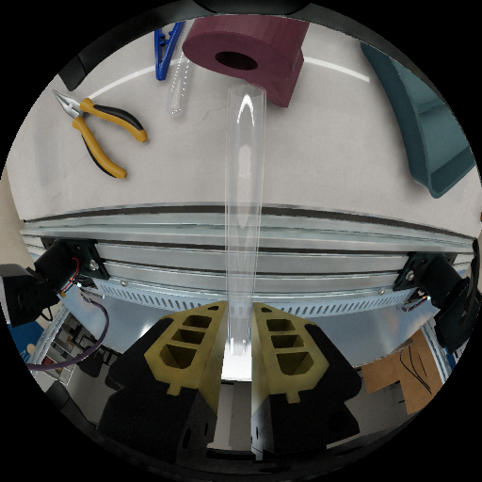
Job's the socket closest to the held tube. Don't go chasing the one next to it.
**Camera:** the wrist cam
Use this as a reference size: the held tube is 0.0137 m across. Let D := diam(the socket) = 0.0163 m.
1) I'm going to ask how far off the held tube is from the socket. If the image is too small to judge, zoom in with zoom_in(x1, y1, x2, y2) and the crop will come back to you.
zoom_in(190, 0, 370, 180)
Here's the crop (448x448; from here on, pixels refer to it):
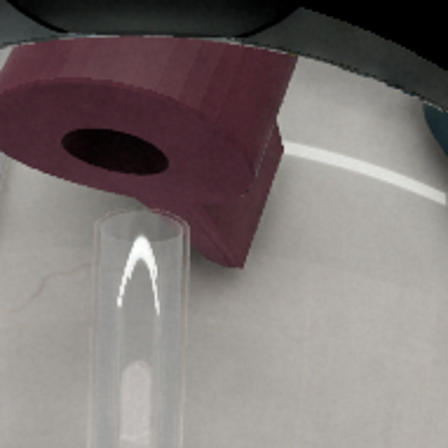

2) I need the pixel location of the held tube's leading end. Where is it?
(141, 227)

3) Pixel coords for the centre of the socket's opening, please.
(114, 153)

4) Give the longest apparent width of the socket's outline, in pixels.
111 px

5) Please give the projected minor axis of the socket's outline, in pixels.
40 px

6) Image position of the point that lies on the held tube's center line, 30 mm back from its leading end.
(135, 415)

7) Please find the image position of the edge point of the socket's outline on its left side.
(61, 142)

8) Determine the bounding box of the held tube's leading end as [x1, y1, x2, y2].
[94, 207, 189, 244]

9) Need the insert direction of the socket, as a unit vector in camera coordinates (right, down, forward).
[0.28, -0.80, -0.53]

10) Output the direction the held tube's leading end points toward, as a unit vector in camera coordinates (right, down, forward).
[0.03, -0.91, -0.41]

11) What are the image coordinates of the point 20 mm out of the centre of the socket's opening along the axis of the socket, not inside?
(76, 262)

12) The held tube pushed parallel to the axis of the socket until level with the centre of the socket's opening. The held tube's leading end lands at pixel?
(164, 164)

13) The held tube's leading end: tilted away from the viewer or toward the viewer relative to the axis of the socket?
Away

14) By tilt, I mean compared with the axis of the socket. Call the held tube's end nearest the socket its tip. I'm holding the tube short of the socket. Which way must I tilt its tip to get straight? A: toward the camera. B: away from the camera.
A

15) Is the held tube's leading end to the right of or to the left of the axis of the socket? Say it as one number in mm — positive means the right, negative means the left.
7.5

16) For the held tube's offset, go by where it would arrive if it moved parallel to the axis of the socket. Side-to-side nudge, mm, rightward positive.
-7.5 mm

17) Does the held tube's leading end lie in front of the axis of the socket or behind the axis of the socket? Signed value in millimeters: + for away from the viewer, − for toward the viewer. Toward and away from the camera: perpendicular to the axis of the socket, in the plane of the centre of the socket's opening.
-0.9

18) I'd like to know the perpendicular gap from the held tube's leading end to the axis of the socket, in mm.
7.5 mm
